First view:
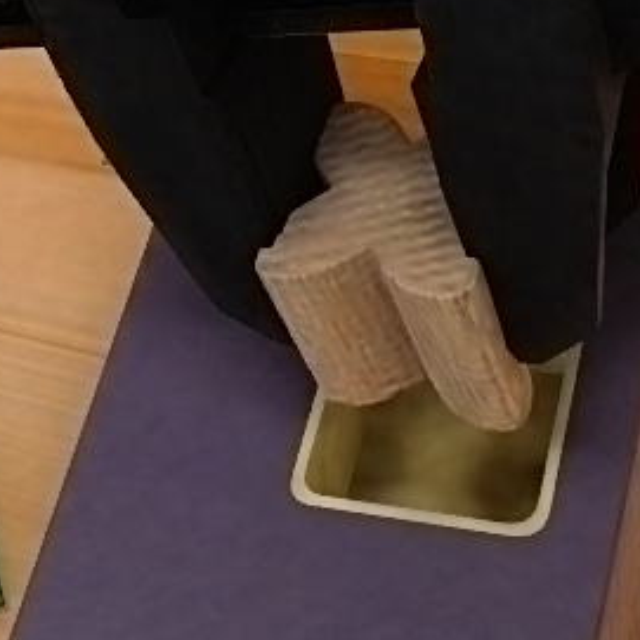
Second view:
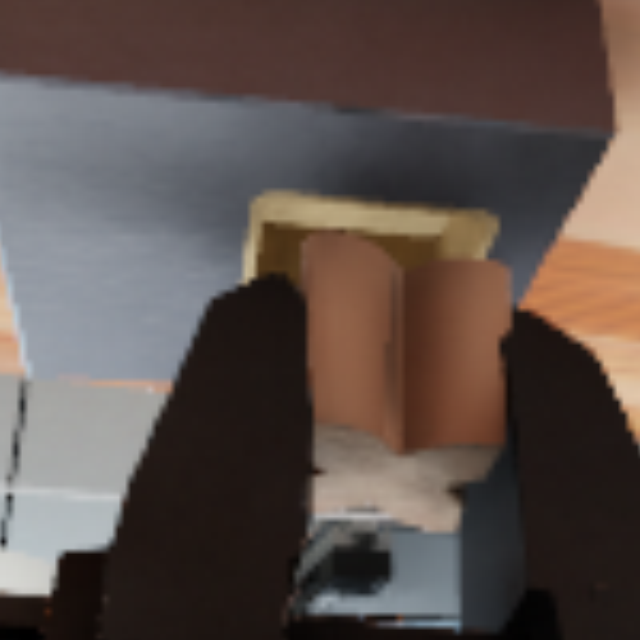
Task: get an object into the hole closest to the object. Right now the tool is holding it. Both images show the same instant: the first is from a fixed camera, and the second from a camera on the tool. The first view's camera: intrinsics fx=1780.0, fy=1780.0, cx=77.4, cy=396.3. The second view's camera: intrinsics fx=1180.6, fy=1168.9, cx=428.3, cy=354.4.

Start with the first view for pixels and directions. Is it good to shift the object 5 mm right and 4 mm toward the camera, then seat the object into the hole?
Not yet. That move goes the wrong way. Tilt the object's rear end 5° toward the camera, pivoting on its leading end. Roll it 5° counterclockwise, as seen from its rear end. Move the object 5 mm left and 4 mm toward the camera. Then push it straight in.
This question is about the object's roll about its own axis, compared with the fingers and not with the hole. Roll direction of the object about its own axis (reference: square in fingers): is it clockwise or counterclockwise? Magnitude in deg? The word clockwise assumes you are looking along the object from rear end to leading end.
clockwise, 3°
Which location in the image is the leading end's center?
x=450, y=328
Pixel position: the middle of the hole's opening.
x=438, y=404
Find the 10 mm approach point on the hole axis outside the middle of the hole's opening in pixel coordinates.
x=419, y=360
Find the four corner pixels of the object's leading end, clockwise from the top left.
x=386, y=234, x=587, y=249, x=521, y=434, x=315, y=407
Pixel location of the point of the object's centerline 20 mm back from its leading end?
x=403, y=219
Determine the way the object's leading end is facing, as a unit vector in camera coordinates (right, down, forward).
[0.41, 0.56, 0.72]
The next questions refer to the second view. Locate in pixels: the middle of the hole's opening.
x=364, y=267
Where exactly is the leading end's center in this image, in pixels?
x=389, y=302
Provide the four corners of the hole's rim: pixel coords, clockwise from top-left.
x=264, y=197, x=497, y=216, x=446, y=324, x=248, y=312
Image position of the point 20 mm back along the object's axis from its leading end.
x=386, y=445
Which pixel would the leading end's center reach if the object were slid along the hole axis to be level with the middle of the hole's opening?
x=387, y=246
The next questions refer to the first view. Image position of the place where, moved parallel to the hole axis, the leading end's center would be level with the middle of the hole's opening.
x=465, y=365
